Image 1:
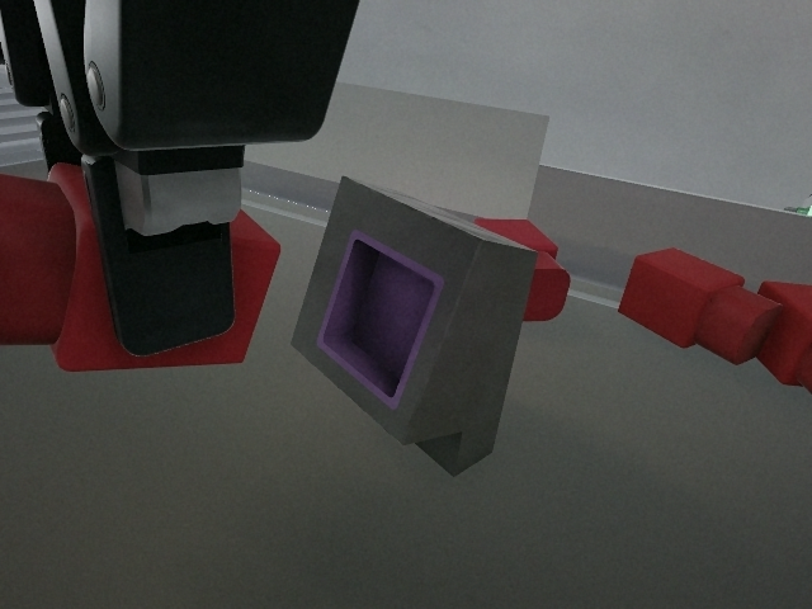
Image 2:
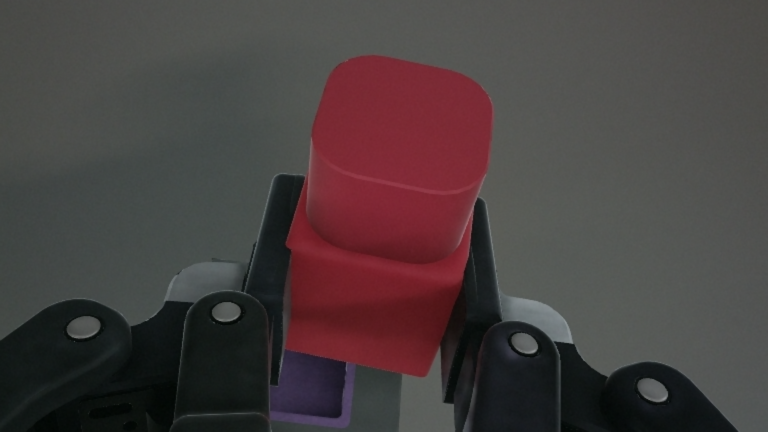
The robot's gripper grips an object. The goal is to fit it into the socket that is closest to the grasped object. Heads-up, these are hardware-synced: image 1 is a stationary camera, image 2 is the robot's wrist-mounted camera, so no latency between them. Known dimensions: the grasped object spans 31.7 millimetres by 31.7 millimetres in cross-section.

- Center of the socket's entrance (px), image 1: [373, 315]
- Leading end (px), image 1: [233, 276]
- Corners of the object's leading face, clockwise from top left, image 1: [224, 193], [283, 246], [242, 365], [193, 300]
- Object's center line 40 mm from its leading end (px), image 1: [41, 261]
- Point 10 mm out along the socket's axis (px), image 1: [345, 314]
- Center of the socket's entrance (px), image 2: [284, 349]
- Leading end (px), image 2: [366, 300]
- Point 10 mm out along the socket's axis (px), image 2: [284, 332]
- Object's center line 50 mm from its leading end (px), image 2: [399, 150]
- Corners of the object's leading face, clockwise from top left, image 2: [313, 229], [444, 256], [427, 379], [279, 348]
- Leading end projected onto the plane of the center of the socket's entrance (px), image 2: [354, 362]
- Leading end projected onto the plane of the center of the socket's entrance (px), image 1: [335, 284]
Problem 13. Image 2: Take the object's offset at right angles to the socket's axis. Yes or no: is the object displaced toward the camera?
Yes
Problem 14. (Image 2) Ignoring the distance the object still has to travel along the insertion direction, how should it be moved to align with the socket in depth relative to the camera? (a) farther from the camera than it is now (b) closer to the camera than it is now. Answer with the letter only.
a
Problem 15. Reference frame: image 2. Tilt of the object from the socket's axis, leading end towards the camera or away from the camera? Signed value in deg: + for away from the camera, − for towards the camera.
0
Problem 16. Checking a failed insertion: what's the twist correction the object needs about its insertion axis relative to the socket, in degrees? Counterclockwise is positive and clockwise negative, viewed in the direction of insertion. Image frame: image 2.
5°
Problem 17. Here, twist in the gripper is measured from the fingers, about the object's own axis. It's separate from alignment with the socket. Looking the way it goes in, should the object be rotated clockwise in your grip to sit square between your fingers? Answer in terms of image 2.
No
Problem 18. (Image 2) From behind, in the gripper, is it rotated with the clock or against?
with
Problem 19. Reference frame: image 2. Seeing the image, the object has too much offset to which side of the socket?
The right
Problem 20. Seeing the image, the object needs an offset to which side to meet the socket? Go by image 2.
The left
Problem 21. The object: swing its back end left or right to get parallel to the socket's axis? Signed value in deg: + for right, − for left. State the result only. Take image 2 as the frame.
-1
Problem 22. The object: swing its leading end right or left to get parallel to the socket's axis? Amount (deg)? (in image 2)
Right, 1°
